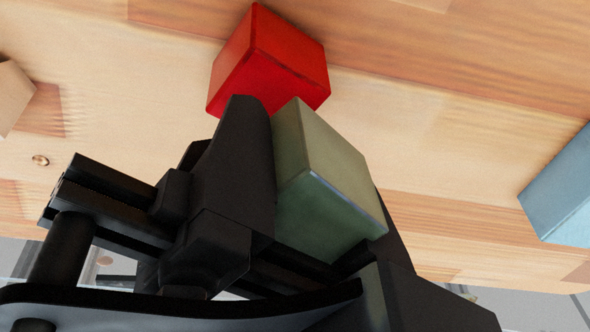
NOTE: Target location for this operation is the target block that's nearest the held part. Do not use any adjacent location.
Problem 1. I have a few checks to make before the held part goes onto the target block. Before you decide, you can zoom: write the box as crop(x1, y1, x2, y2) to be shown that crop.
crop(140, 0, 440, 300)
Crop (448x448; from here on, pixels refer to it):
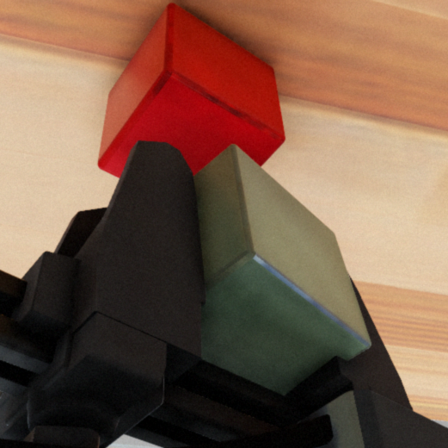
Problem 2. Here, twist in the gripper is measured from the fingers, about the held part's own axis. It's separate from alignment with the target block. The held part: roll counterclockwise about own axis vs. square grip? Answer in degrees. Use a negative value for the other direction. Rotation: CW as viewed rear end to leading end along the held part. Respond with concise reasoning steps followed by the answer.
Across its leading end, its midline runs from [173, 277] to [287, 189]
Square in the fingers, that would run from [181, 282] to [279, 183]
So it's rolled about 8° clockwise
=> -8
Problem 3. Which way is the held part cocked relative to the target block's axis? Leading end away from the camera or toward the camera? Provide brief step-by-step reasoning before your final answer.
If it were straight, the held part would be seen about 45° from end-on
It's seen about 40° from end-on
Its rear end leans 45 - 40 = 5° toward the camera, so its leading end points away from the camera
=> Away
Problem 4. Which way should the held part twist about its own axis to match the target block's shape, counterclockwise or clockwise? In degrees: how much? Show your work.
Across its leading end, its midline runs from [173, 277] to [287, 189]
Matched to the target block, that would run from [185, 284] to [275, 180]
So it's rolled about 12° clockwise
=> Counterclockwise, 12 degrees
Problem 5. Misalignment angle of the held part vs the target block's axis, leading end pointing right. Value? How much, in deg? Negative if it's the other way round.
-3
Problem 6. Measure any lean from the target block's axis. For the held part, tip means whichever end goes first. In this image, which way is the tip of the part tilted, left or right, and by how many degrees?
Left, 3 degrees
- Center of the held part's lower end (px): [228, 235]
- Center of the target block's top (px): [190, 155]
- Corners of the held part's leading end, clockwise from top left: [116, 238], [232, 139], [336, 233], [224, 312]
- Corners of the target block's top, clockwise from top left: [166, 67], [288, 140], [209, 225], [94, 169]
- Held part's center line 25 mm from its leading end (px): [241, 336]
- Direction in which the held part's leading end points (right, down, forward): [-0.09, -0.65, 0.76]
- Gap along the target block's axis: 24.4 mm
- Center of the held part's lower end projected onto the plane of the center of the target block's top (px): [223, 155]
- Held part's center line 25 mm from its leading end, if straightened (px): [233, 345]
